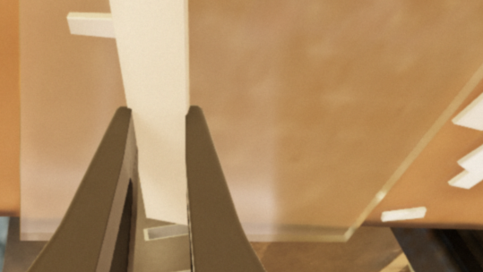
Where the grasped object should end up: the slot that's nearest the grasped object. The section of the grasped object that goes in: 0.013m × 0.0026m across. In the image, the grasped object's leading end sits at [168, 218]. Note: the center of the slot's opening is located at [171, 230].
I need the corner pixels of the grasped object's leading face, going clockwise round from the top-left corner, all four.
[148, 210], [191, 218], [189, 226], [146, 217]
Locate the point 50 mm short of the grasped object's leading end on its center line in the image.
[155, 106]
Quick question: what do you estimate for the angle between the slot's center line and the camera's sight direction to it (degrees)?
31°
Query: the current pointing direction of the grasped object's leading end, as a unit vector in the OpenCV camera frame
[0.08, 0.68, 0.73]
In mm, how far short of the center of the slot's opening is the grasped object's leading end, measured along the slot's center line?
2.5 mm
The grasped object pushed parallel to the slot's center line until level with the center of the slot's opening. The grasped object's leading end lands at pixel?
[169, 222]
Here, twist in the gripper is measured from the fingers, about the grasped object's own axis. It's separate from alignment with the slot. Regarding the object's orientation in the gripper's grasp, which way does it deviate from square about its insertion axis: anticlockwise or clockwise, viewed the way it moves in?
Clockwise
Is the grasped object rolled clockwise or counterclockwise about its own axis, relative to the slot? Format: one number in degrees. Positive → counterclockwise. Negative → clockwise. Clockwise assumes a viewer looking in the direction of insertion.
-21
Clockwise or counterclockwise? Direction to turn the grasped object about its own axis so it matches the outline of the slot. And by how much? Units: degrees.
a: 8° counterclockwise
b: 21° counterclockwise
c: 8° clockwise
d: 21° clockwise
b
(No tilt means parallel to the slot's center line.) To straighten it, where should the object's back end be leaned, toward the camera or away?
It should be leaned away from the camera.
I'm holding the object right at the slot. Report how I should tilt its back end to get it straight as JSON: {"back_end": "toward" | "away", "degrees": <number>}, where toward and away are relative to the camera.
{"back_end": "away", "degrees": 6}
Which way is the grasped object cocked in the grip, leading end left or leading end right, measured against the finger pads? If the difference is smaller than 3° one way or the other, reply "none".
none
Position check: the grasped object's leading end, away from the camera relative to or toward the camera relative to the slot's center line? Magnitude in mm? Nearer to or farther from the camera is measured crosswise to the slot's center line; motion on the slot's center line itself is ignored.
away, 2.8 mm
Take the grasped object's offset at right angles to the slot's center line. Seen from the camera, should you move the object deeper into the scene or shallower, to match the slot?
Shallower
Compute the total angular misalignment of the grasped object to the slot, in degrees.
6°
